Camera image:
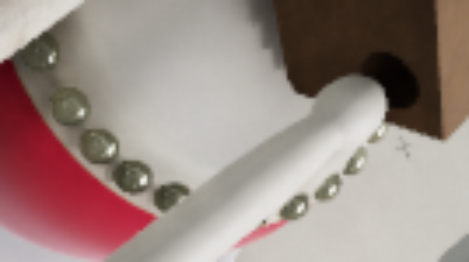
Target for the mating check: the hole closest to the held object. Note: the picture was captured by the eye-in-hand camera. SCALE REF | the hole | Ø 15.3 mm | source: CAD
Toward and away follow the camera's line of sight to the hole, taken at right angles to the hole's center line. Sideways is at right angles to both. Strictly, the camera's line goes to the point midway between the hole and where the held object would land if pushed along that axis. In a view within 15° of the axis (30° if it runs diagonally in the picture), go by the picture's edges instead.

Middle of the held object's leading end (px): [377, 88]
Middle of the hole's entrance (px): [389, 80]
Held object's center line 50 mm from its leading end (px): [215, 216]
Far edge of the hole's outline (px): [373, 96]
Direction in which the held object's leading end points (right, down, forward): [0.74, -0.59, 0.33]
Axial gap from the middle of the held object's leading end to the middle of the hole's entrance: 2.5 mm
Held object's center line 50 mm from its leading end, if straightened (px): [236, 223]
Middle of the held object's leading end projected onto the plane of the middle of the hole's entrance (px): [383, 82]
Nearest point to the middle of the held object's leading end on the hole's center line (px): [383, 86]

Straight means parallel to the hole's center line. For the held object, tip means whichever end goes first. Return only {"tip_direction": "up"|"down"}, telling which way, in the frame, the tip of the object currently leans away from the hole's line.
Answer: {"tip_direction": "down"}

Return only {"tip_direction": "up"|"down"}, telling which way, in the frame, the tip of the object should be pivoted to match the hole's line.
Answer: {"tip_direction": "up"}

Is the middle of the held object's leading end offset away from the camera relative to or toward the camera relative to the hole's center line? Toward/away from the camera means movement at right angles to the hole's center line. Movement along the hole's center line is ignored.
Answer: Away

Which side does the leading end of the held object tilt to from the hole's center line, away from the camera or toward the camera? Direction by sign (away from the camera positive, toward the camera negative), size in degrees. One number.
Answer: -7

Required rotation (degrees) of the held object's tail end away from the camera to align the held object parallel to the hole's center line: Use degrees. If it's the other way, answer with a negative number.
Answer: -7
